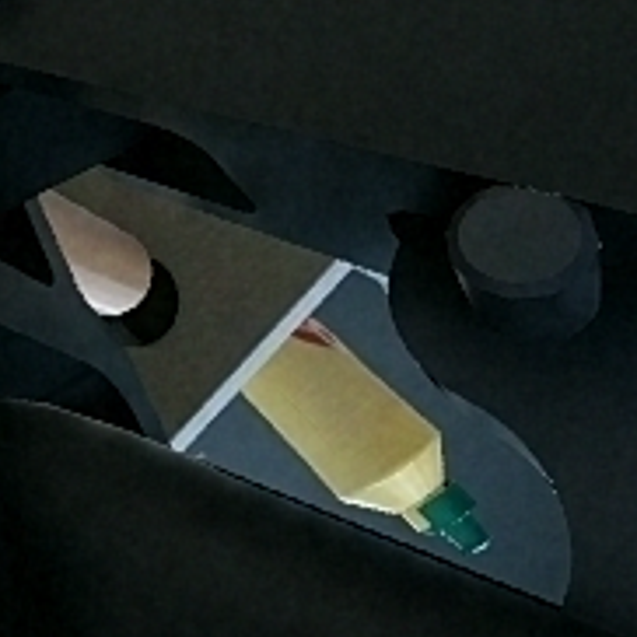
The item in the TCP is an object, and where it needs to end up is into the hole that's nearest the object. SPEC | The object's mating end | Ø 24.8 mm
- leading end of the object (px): [112, 273]
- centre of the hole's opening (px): [132, 299]
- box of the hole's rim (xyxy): [88, 253, 179, 347]
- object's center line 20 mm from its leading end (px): [85, 262]
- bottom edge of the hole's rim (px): [127, 347]
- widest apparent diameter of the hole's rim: 95 px
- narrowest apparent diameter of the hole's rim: 90 px
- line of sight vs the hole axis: 20°
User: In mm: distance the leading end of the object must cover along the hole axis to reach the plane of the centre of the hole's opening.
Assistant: Can't tell exactly at this size: about 18 to 43 mm. A closer look would help.
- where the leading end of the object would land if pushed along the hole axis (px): [139, 277]
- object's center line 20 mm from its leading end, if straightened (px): [84, 269]
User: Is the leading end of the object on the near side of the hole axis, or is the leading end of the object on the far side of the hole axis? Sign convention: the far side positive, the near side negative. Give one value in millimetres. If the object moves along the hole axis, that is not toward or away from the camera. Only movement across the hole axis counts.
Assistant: -1.6
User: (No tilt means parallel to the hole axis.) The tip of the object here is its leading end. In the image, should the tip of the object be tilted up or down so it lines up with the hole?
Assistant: up
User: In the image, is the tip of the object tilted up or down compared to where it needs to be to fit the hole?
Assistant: down
